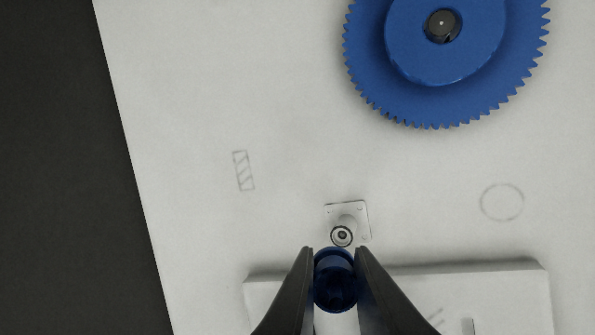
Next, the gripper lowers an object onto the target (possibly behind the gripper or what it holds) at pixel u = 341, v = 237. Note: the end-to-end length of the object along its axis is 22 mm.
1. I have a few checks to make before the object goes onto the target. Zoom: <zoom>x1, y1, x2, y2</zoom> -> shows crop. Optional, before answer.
<zoom>270, 190, 410, 330</zoom>
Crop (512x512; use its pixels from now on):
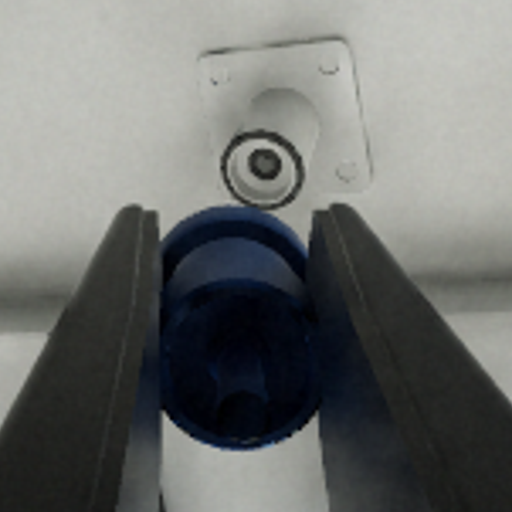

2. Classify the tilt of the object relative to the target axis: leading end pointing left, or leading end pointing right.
left

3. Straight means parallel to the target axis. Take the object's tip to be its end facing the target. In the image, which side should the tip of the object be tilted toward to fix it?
Right

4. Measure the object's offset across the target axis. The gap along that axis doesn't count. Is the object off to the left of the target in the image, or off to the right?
It's off to the right.

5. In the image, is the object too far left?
No

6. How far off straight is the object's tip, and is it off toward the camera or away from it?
7°, away from the camera

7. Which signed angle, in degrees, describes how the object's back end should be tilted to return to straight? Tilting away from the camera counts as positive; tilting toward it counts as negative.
+7°

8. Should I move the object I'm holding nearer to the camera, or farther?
I should move it nearer.

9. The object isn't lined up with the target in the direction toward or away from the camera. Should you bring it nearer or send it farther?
Nearer
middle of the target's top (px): (261, 172)
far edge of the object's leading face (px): (203, 358)
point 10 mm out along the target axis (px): (245, 211)
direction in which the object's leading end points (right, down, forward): [0.07, -0.11, 0.99]
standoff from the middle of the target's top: 19 mm
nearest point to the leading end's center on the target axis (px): (227, 252)
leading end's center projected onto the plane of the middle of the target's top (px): (264, 199)
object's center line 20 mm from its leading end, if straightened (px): (181, 412)
